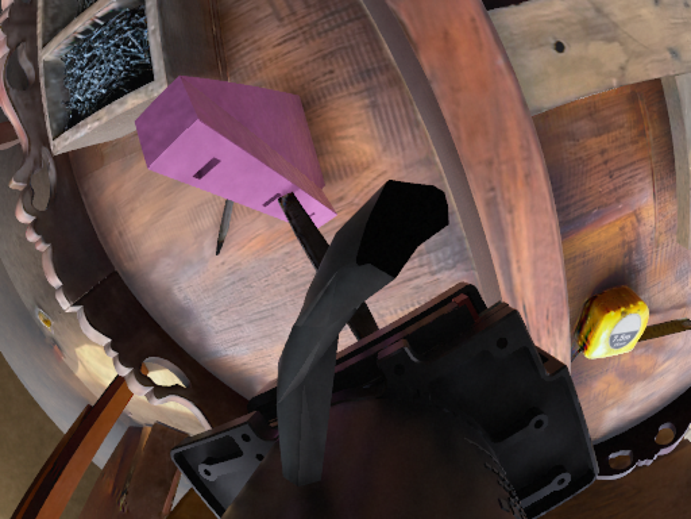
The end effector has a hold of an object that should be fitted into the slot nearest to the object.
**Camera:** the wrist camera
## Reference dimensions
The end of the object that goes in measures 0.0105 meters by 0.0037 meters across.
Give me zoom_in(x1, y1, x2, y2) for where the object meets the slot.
zoom_in(210, 140, 350, 280)
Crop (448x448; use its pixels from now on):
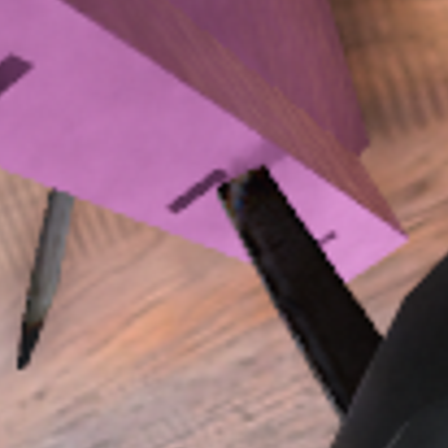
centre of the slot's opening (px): (197, 191)
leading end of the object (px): (240, 179)
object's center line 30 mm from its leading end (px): (329, 331)
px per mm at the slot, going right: 6.1
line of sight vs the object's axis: 66 degrees
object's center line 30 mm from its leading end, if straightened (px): (330, 330)
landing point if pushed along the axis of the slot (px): (237, 173)

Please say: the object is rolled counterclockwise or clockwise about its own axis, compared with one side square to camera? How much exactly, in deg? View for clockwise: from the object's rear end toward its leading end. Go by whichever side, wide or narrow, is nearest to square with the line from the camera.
Unclear from this view: probably between 26 degrees clockwise and 6 degrees counterclockwise. A closer look or another angle would help.

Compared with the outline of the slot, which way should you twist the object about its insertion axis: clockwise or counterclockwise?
Twist it counterclockwise.

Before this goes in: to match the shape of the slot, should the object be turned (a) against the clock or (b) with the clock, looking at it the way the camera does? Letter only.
a
